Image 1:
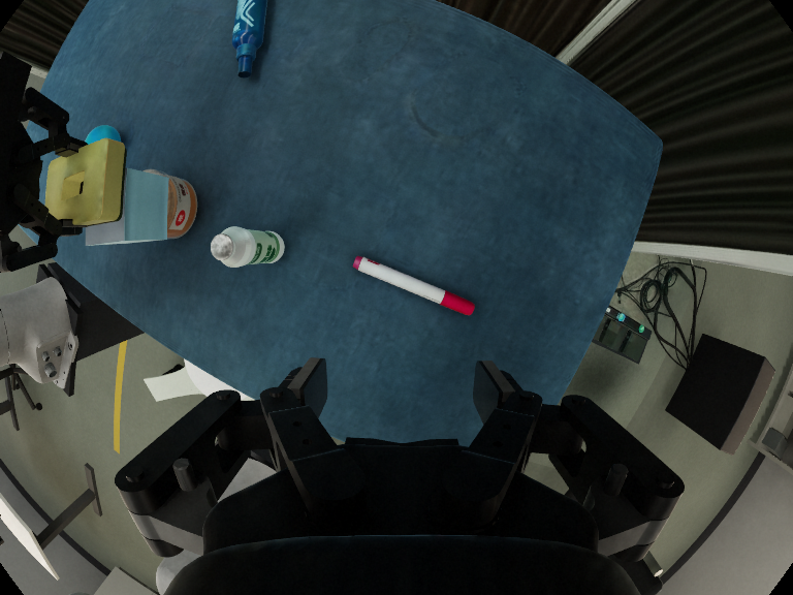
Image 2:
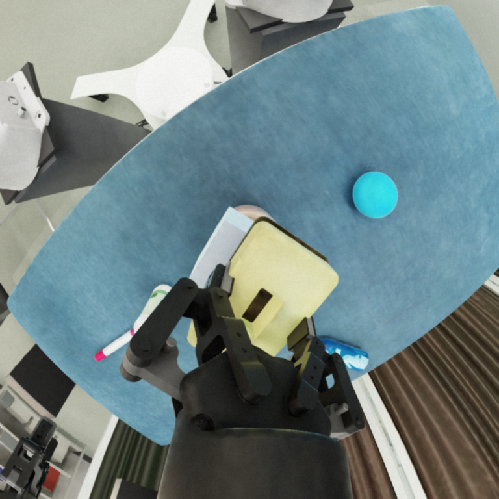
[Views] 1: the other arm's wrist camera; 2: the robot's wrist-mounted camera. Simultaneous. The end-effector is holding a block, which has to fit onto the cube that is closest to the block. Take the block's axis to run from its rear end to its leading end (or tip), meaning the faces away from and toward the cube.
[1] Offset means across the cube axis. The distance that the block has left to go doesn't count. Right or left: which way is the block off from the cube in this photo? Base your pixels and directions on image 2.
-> It's off to the right.
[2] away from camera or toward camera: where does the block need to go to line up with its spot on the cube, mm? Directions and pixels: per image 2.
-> toward camera, 7.7 mm
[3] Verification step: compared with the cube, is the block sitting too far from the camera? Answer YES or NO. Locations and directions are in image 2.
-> YES
